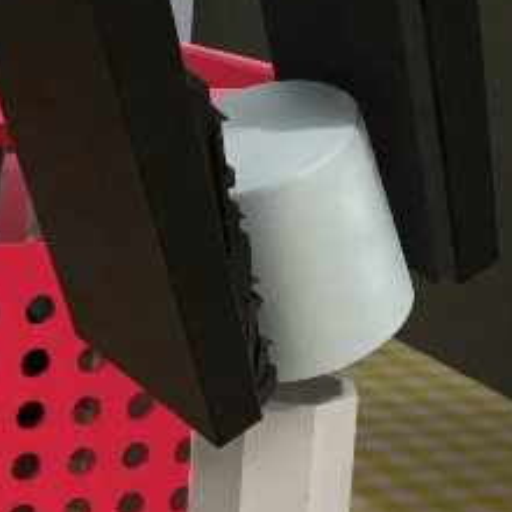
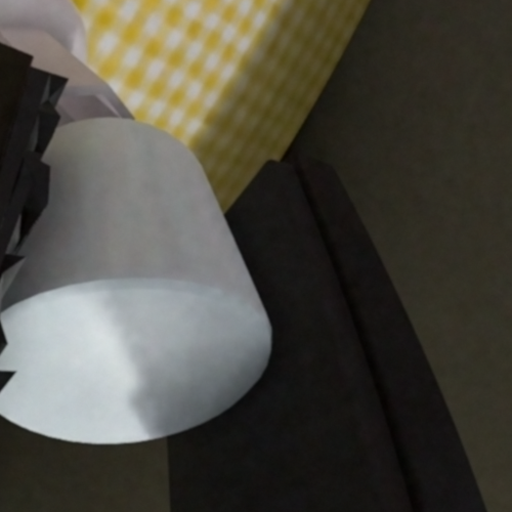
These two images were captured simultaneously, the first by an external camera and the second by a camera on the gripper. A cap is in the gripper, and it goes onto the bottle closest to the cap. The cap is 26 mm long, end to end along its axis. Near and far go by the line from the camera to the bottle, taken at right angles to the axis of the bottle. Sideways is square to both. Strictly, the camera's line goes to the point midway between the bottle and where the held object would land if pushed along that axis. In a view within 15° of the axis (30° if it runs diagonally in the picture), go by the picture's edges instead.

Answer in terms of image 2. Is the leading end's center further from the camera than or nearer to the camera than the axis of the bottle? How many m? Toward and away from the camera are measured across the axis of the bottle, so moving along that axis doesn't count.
0.0035 m further

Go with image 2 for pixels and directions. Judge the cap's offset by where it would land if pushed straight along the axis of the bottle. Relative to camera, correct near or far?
Near

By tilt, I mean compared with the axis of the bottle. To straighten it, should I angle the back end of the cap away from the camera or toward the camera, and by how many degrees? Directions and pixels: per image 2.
Away from the camera, 21 degrees

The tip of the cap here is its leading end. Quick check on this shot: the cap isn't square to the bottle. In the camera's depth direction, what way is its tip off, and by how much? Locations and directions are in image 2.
Away from the camera, 21°

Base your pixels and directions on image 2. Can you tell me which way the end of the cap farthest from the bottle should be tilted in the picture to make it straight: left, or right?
Right
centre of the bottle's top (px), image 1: (276, 383)
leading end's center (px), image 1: (310, 319)
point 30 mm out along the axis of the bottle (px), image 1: (294, 137)
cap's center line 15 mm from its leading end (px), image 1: (275, 214)
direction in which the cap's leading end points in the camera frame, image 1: [0.23, 0.80, 0.55]
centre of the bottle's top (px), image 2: (68, 152)
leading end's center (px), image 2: (105, 208)
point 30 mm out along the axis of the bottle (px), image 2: (218, 312)
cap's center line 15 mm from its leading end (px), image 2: (113, 294)
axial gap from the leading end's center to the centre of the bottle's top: 0.0084 m
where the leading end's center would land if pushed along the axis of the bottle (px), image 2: (74, 172)
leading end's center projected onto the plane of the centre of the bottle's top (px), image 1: (305, 387)

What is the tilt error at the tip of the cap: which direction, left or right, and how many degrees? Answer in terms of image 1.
Right, 19°

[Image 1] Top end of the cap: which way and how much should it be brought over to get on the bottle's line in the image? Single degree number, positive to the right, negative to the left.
19°

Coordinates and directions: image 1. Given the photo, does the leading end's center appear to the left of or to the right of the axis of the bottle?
right
